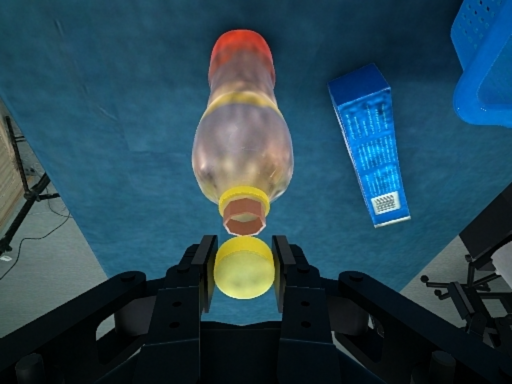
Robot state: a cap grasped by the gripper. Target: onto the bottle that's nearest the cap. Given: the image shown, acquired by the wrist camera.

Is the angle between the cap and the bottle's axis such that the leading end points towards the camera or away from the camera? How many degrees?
24 degrees away
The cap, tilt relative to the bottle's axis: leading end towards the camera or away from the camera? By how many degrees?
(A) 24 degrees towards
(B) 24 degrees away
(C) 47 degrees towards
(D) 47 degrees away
B
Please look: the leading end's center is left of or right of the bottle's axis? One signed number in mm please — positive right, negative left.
-0.4
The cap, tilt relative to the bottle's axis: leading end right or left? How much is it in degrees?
0 degrees
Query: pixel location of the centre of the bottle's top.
[244, 225]
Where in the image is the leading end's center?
[244, 259]
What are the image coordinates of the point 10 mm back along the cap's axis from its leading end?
[244, 271]
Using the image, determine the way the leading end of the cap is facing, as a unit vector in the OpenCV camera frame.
[-0.04, -0.41, 0.91]
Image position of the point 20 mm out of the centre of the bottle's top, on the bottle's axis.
[245, 256]
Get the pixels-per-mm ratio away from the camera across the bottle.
1.1
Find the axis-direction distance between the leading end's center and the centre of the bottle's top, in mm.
21.3
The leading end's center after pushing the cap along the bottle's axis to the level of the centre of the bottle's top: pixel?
[243, 225]
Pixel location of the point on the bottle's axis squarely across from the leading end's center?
[245, 258]
